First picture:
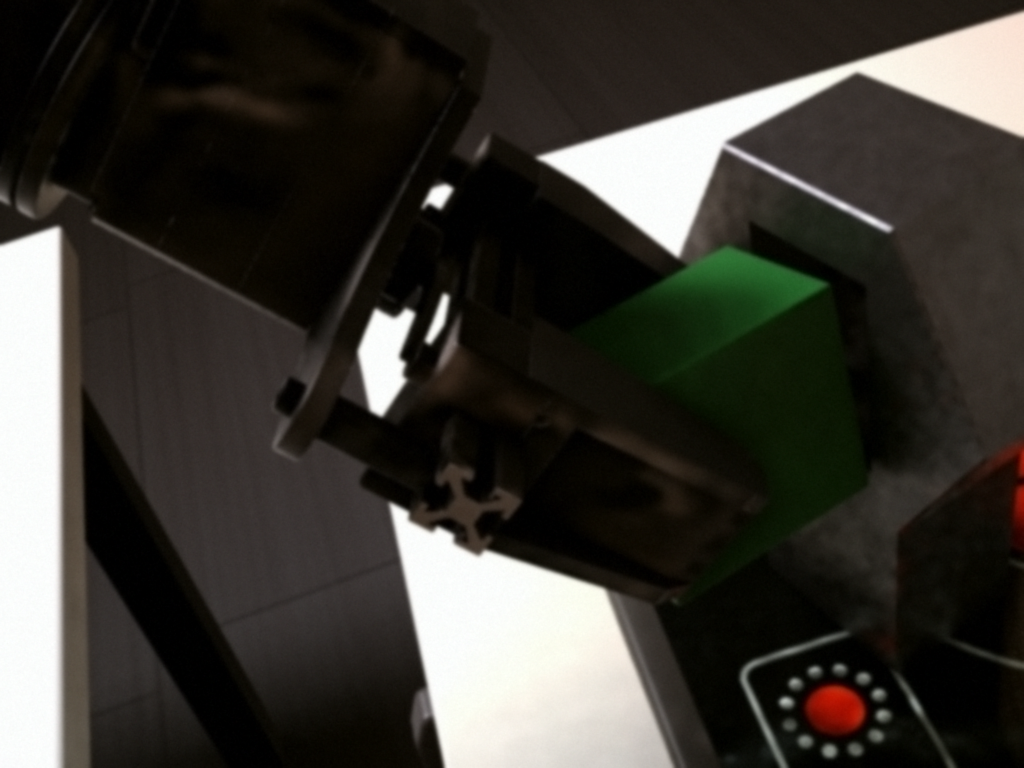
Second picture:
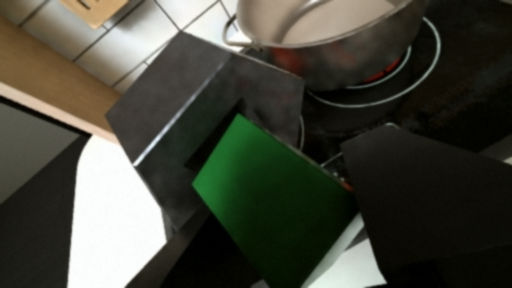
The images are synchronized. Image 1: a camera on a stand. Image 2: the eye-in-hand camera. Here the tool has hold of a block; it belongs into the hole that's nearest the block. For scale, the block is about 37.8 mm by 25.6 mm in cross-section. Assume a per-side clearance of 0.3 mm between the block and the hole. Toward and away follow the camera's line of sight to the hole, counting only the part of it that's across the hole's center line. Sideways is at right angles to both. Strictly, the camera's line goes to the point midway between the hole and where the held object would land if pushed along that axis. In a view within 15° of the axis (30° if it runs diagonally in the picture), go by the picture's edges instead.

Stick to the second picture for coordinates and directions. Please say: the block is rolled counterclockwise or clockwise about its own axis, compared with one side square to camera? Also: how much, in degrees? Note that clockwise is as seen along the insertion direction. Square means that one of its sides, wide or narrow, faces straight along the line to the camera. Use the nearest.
13 deg counterclockwise
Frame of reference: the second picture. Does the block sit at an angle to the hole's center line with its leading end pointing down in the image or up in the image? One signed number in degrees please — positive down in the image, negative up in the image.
-1
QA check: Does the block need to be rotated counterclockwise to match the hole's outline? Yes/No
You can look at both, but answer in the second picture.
No
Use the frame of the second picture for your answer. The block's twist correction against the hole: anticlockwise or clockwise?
The twist correction is clockwise.
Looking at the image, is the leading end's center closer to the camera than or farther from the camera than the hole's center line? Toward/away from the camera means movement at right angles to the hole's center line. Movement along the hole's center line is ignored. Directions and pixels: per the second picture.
farther
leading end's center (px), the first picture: [798, 363]
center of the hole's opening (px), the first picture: [810, 348]
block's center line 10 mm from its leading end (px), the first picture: [750, 392]
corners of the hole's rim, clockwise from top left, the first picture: [748, 219], [866, 286], [871, 473], [766, 398]
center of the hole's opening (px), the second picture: [243, 155]
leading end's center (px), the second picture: [249, 161]
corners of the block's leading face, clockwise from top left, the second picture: [237, 111], [290, 144], [257, 192], [190, 184]
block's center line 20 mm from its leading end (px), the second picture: [290, 197]
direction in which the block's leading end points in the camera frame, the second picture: [-0.64, -0.51, 0.58]
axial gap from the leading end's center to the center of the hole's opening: 2.5 mm
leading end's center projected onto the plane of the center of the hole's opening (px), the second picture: [245, 157]
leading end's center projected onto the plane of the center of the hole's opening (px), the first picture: [810, 356]
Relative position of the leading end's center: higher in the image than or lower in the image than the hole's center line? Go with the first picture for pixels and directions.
lower
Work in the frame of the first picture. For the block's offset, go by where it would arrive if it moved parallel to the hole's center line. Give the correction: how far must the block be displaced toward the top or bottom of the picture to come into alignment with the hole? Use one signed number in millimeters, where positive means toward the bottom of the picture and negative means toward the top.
-1.2 mm
